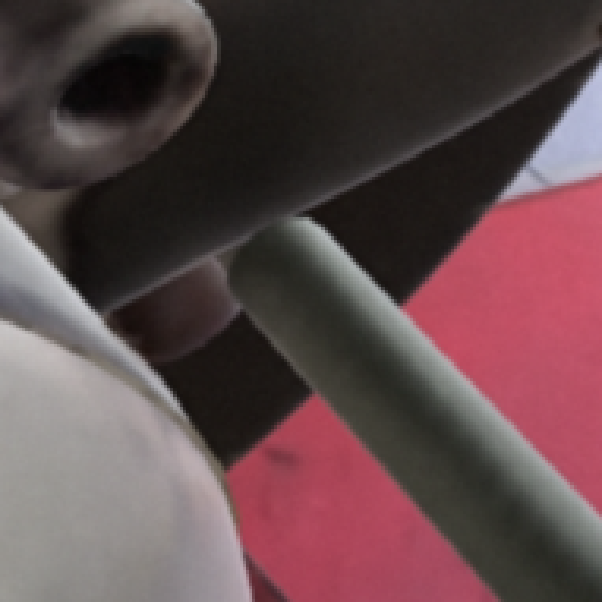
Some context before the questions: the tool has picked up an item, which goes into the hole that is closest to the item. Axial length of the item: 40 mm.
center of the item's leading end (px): (270, 254)
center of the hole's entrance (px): (111, 99)
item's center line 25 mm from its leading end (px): (542, 549)
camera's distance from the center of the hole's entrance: 9.5 cm
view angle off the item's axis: 52 degrees
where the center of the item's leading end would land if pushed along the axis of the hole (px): (113, 95)
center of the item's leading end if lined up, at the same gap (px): (268, 258)
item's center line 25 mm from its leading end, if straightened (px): (565, 552)
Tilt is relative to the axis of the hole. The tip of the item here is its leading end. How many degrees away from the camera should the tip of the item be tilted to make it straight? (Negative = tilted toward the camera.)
-7°
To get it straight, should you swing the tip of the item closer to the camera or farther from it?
closer
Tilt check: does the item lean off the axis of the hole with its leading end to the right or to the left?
right
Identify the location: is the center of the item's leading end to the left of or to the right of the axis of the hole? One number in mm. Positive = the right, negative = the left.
0.2
